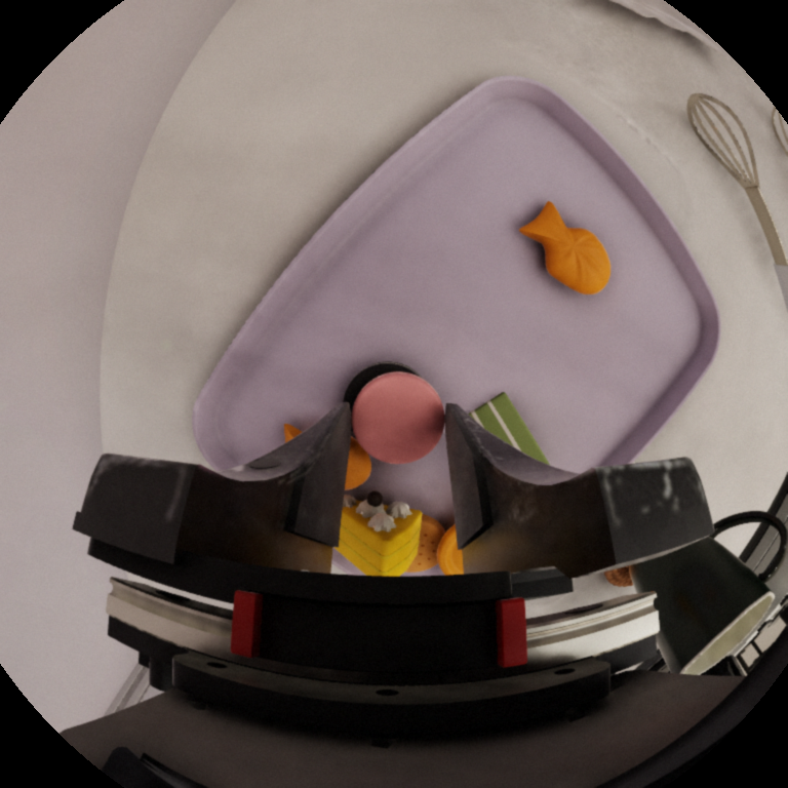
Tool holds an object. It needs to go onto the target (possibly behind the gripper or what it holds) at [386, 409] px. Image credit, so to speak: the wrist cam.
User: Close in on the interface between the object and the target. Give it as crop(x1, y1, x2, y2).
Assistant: crop(340, 320, 520, 500)
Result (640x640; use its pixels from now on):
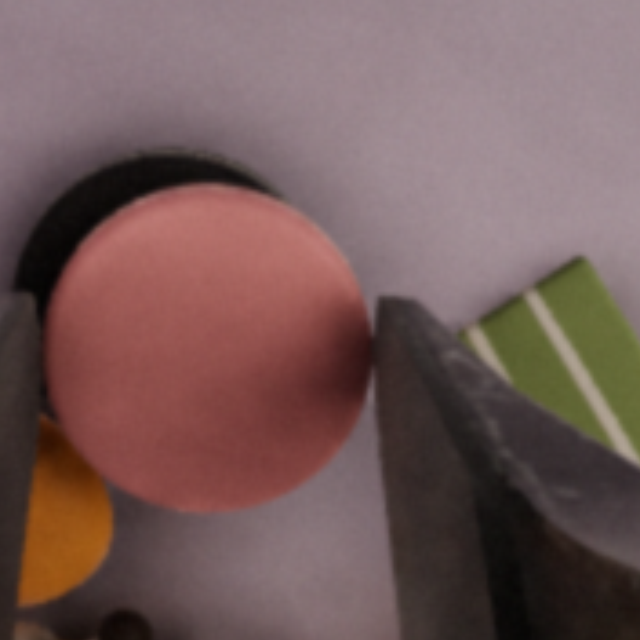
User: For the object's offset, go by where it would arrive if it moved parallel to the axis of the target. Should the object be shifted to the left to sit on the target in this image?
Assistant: Yes
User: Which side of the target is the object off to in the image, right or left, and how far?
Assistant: Right, 6.3 mm
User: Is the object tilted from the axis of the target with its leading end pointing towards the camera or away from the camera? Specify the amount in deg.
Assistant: 4° away
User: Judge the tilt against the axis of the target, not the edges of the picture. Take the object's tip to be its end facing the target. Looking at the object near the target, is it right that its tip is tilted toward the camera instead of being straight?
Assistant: No
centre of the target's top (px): [167, 319]
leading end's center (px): [208, 339]
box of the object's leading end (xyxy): [53, 183, 364, 486]
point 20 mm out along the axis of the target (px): [155, 368]
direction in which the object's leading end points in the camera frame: [0.03, -0.20, 0.98]
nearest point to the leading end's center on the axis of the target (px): [164, 331]
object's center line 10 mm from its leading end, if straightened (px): [204, 364]
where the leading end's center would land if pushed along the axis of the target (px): [210, 328]
